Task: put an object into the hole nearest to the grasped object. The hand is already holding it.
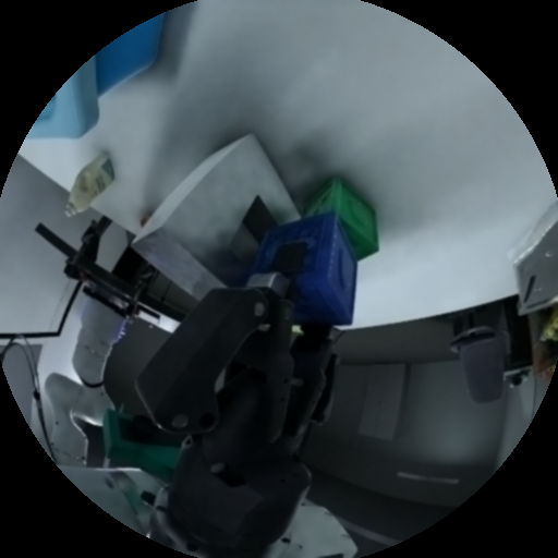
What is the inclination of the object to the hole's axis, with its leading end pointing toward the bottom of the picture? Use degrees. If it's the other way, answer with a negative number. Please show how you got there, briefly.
Leading end at (276, 278)
50 mm back along its center line: (341, 271)
If it were straight, that would be at (343, 276)
The difference has a component of 5.4 px toward the top of the picture
At about 1.58 px/mm, that's 5.4 / 1.58 = 3.4 mm
Its tail end leans asin(3.4 / 50) = 4° that way, so its leading end points toward the bottom of the picture
Answer: 4
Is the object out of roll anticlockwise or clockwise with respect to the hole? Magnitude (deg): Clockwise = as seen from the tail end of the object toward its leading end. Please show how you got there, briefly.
Across its leading end, its midline runs from (266, 310) to (285, 251)
Matched to the hole, that would run from (266, 310) to (285, 251)
So it's rolled about 0°
Answer: 0°
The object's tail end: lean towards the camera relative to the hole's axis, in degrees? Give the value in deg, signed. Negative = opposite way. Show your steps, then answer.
If it were straight, the object would be seen about 58° from end-on
It's seen about 54° from end-on
Its tail end leans 58 - 54 = 4° nearer to the camera, so its leading end points further from the camera
Answer: 4
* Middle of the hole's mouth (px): (264, 243)
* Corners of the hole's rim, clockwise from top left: (257, 193), (288, 241), (271, 293), (227, 246)
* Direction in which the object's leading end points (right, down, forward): [-0.81, 0.09, 0.58]
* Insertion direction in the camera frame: [-0.85, 0.03, 0.52]
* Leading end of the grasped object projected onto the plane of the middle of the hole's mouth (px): (268, 279)
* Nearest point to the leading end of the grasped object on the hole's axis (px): (272, 241)
